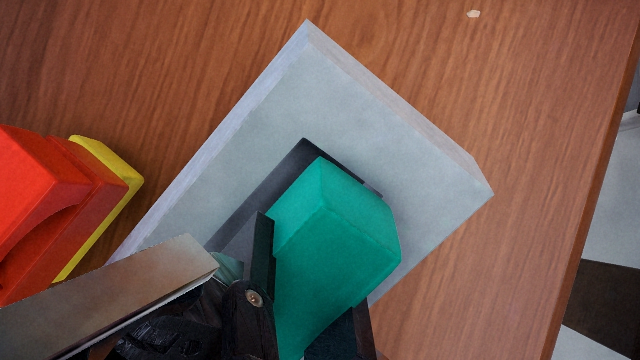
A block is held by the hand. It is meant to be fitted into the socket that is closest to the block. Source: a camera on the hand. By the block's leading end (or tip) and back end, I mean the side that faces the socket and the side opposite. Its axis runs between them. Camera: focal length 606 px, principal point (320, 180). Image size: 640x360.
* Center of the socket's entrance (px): (278, 235)
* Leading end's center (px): (294, 244)
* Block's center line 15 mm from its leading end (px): (293, 273)
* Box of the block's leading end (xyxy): [202, 151, 391, 324]
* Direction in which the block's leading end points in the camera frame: [-0.02, -0.47, 0.88]
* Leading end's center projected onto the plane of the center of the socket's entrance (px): (294, 243)
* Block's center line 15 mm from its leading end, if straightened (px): (294, 273)

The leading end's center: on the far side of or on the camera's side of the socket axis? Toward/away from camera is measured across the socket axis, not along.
Far side

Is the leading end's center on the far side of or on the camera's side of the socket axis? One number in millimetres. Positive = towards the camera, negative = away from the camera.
-2.7

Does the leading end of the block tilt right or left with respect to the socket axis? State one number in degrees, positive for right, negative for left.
1

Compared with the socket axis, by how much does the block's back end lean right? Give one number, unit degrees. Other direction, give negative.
-1

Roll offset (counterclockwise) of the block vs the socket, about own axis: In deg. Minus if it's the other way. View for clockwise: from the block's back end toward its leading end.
1
